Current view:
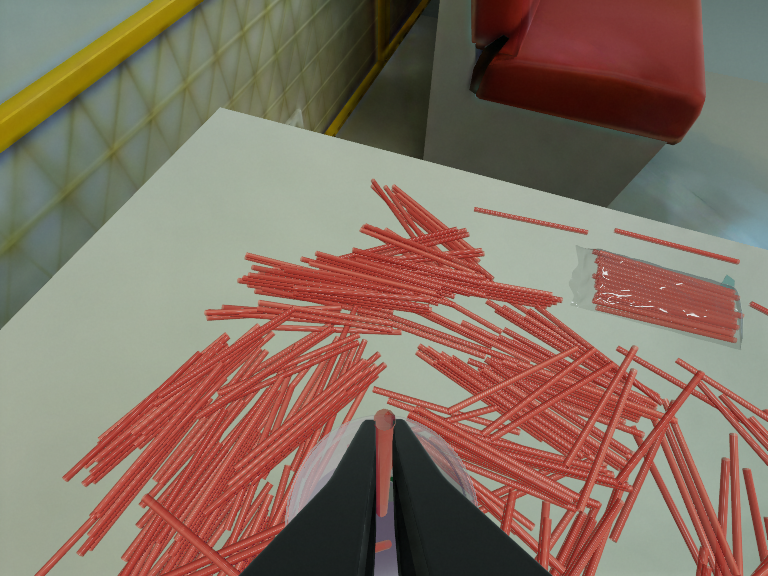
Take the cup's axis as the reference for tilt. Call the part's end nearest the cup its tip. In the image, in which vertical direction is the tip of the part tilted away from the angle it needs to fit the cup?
Down
